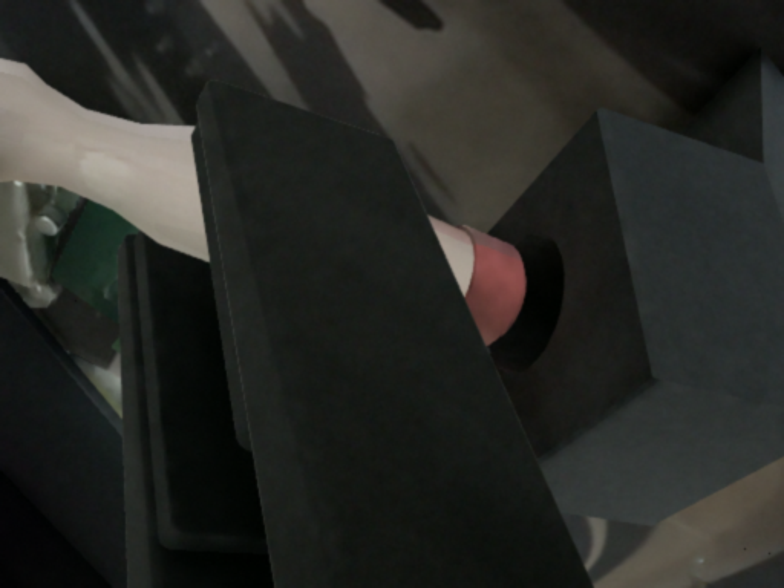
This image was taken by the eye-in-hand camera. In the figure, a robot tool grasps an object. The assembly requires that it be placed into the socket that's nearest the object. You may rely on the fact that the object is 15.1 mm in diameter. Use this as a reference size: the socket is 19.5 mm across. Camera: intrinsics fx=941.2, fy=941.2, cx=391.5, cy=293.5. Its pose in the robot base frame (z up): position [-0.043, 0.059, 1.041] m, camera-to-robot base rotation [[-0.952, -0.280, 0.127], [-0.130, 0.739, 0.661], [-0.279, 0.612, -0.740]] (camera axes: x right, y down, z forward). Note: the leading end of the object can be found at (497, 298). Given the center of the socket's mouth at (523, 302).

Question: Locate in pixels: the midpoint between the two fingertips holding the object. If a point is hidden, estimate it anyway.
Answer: (254, 200)
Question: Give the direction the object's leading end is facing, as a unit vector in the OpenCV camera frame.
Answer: [0.85, 0.28, 0.45]
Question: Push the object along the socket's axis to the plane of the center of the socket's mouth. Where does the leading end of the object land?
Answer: (522, 304)
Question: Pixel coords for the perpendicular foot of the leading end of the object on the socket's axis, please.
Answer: (498, 296)
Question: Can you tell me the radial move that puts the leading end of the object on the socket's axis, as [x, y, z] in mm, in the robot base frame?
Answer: [-0.1, -0.3, 0.0]
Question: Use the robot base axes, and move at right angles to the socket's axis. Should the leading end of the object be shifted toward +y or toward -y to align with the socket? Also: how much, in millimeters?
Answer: 0 mm
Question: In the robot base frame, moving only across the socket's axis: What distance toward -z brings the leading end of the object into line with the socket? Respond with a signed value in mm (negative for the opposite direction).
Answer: 0
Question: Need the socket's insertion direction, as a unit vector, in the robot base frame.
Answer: [-0.87, 0.28, -0.40]
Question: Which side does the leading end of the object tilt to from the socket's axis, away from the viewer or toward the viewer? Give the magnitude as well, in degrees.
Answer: 5 degrees away
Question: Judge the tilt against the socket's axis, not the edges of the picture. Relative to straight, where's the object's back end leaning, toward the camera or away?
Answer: It's leaning toward the camera.
